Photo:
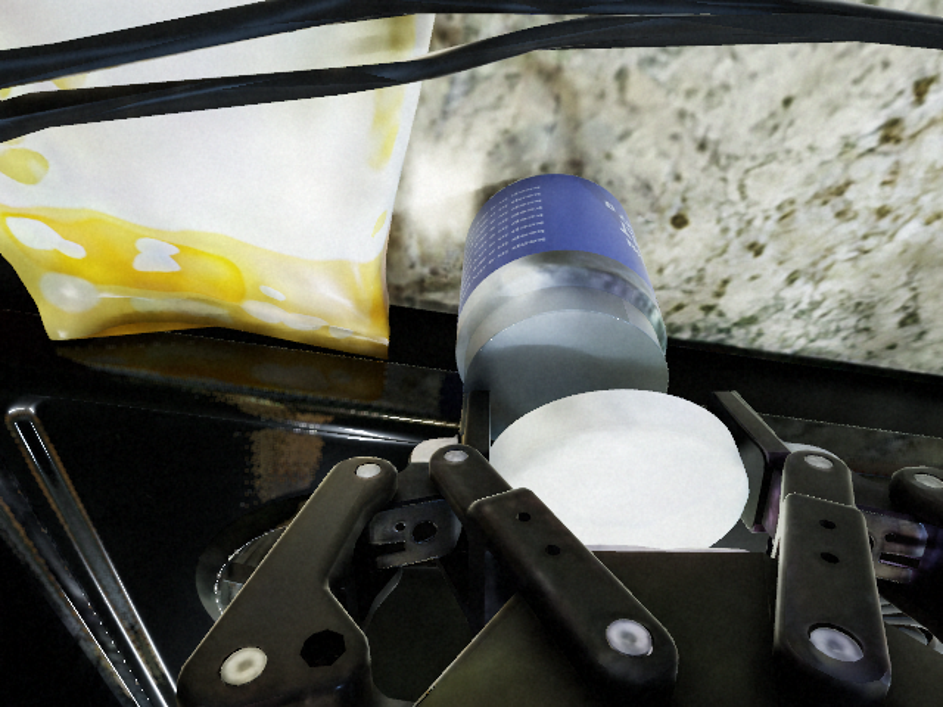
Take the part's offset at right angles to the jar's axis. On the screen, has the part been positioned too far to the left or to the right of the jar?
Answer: It has been positioned too far to the right.
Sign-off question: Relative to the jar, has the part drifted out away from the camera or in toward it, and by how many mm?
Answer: Out away from the camera, 11 mm
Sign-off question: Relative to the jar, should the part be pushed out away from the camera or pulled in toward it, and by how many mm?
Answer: In toward the camera, 11 mm
